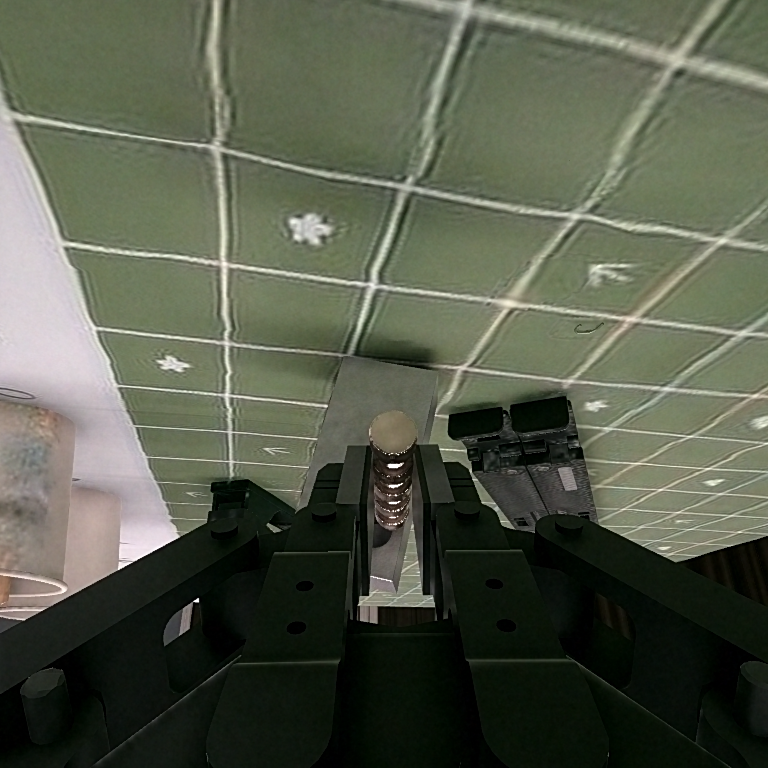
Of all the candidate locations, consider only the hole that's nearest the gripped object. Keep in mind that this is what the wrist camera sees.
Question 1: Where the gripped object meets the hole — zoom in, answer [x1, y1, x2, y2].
[350, 460, 460, 570]
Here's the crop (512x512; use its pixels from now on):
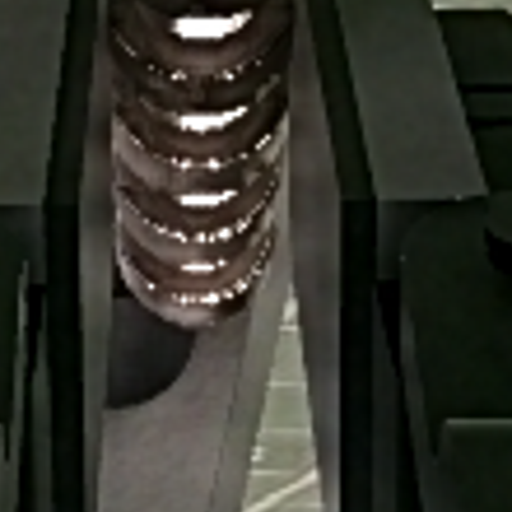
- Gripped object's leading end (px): (195, 279)
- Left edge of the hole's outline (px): (34, 328)
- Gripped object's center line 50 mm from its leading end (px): (199, 59)
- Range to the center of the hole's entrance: 21.4 cm
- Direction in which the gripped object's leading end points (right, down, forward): [0.01, 0.47, 0.88]

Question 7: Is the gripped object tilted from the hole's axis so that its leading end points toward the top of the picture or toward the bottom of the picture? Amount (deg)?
Down, 1°

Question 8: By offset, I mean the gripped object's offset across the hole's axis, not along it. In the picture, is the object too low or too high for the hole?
It's too high in the picture.

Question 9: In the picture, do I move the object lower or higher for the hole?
Move it lower in the picture.

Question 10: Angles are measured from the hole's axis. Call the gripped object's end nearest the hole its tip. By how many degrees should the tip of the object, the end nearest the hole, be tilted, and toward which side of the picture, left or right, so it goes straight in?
4° to the right

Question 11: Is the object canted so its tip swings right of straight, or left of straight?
Left
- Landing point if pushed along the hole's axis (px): (196, 282)
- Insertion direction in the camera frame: [0.07, 0.46, 0.89]
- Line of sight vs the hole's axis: 14°
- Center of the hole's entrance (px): (115, 326)
